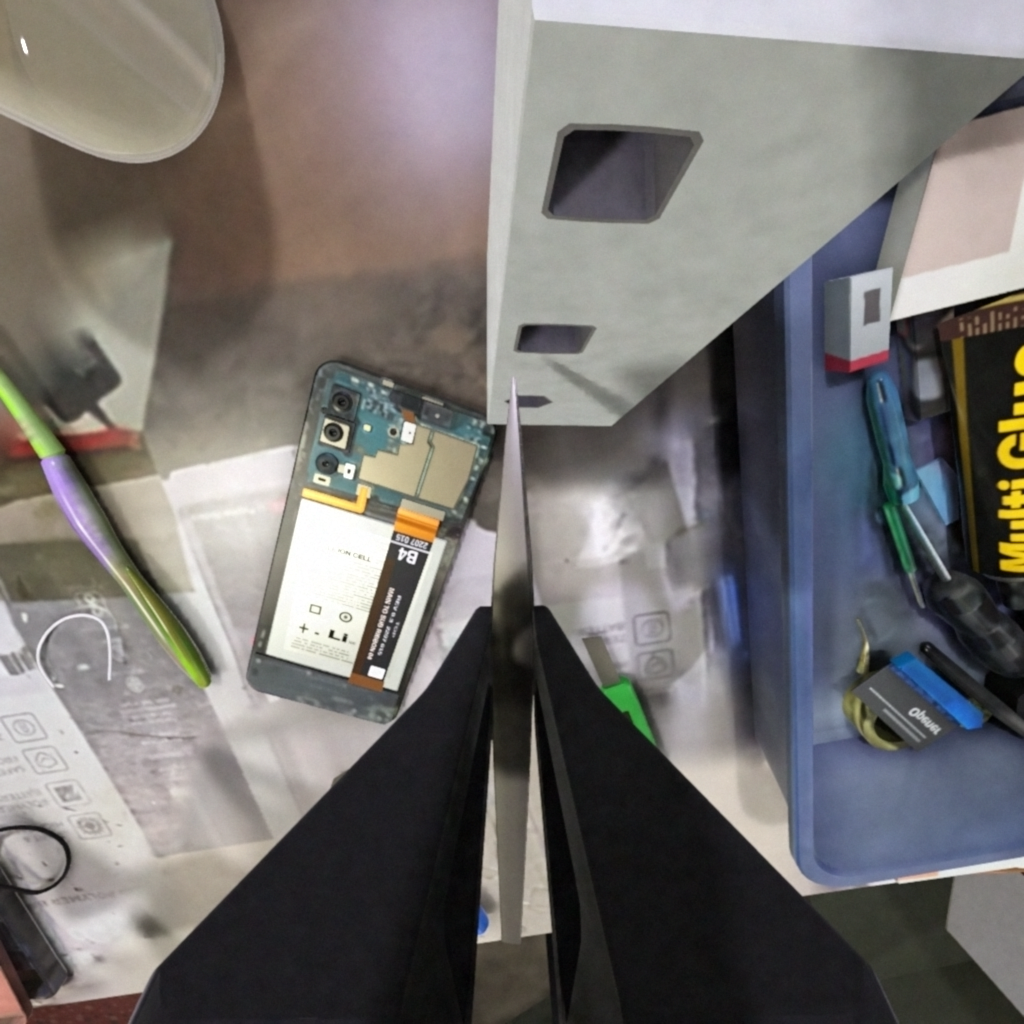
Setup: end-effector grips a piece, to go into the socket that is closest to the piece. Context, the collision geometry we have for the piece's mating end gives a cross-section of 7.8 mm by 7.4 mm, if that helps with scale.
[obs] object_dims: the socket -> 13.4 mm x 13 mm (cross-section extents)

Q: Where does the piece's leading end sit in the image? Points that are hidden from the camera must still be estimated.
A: (514, 377)
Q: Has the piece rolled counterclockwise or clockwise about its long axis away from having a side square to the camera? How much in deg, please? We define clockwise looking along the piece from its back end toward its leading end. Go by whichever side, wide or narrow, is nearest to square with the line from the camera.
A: 7° counterclockwise
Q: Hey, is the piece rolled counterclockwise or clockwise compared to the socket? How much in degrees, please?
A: 12° counterclockwise
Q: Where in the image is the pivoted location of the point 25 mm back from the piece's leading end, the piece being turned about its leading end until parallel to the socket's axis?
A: (514, 501)
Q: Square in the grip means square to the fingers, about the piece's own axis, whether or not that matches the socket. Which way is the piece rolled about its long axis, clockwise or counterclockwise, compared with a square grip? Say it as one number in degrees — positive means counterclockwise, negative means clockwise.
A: 7
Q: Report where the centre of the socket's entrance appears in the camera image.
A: (552, 339)
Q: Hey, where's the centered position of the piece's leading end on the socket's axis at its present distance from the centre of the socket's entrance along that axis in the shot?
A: (553, 375)
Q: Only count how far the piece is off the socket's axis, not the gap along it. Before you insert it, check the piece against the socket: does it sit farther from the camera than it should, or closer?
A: Farther
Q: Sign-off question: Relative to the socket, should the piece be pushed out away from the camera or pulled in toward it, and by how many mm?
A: In toward the camera, 0.9 mm
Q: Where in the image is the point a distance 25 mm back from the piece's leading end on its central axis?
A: (513, 500)
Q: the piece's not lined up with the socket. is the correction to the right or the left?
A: to the right
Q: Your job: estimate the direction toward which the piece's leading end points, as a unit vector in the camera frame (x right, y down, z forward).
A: [0.00, -0.99, -0.17]
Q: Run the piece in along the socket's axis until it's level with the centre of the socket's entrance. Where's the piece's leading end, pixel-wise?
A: (513, 342)
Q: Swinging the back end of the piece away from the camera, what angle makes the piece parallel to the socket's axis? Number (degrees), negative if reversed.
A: -13
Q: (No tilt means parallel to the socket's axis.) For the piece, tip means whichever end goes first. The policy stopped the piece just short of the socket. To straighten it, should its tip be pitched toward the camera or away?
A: Its tip should be pitched away from the camera.
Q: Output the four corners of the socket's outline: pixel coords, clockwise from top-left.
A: (522, 324), (593, 326), (578, 353), (516, 351)
